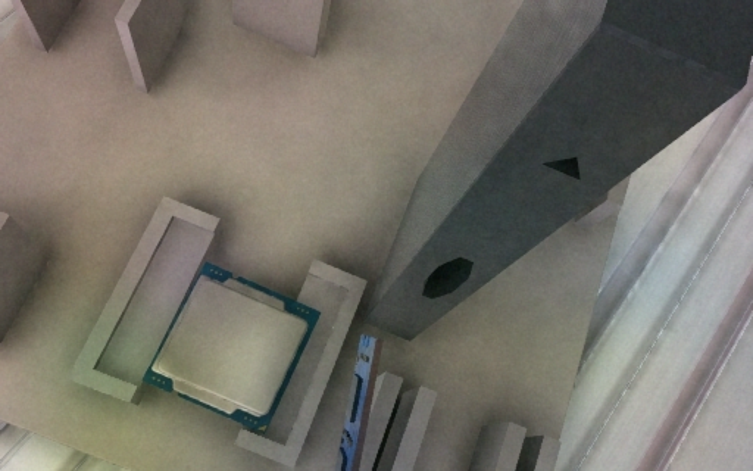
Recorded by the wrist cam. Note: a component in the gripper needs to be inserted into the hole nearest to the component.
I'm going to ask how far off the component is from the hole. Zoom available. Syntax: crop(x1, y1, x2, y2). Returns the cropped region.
crop(230, 111, 590, 471)
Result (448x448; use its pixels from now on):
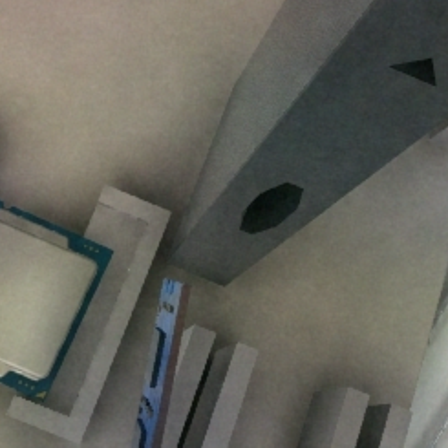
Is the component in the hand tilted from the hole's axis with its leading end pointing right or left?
Left
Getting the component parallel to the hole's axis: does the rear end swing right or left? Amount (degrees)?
9.7° left
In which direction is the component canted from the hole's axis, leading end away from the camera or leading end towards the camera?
Towards
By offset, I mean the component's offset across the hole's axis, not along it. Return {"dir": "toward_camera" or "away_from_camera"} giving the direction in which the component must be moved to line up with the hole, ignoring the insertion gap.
{"dir": "away_from_camera"}
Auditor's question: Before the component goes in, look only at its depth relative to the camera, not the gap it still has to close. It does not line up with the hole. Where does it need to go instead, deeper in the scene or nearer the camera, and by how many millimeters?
Deeper in the scene, 9 mm
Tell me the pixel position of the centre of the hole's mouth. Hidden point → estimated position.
(268, 211)
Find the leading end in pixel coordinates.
(176, 281)
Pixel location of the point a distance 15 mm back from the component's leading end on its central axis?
(158, 375)
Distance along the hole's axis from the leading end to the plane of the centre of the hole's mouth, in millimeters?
19 mm
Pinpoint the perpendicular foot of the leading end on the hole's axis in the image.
(231, 314)
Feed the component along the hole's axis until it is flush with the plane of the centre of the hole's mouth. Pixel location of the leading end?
(216, 174)
